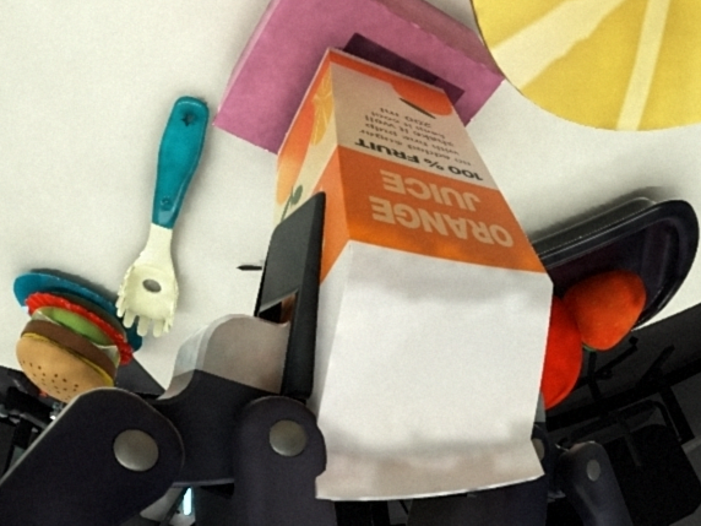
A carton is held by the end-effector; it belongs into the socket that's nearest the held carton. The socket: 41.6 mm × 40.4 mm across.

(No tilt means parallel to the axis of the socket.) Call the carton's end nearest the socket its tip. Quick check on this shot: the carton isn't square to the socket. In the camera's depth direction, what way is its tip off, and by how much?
Away from the camera, 4°
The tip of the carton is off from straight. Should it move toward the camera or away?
toward
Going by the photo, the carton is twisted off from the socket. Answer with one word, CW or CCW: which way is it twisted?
CCW
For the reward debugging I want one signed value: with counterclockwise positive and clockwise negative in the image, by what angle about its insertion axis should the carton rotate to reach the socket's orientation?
-7°
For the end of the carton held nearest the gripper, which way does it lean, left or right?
right
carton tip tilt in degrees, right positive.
-3
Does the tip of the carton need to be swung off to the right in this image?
Yes.
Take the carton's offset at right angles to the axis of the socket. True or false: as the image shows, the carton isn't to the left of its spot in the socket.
False
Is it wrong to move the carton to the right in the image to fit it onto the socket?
No
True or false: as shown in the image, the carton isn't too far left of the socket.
False
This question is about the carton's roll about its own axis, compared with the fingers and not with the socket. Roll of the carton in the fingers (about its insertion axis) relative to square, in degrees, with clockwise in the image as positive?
-9°
